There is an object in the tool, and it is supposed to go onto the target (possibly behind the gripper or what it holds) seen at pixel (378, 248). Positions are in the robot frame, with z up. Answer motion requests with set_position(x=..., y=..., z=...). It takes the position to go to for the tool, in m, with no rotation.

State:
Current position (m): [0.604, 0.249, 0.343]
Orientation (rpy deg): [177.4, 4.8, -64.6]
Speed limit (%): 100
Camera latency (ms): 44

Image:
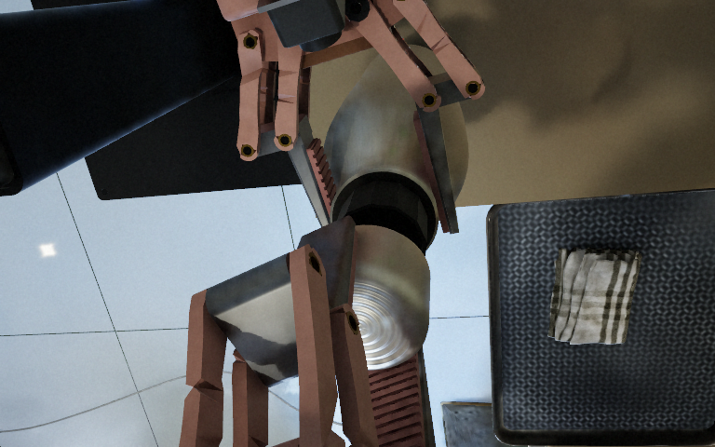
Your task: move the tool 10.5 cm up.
set_position(x=0.604, y=0.249, z=0.448)

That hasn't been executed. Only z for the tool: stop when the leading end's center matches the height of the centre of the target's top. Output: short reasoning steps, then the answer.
Now at [0.604, 0.249, 0.343]
Move by [0.000, 0.000, -0.018]
x: 0.604 + 0.000 = 0.604
y: 0.249 + 0.000 = 0.249
z: 0.343 - 0.018 = 0.325
So: set_position(x=0.604, y=0.249, z=0.325)
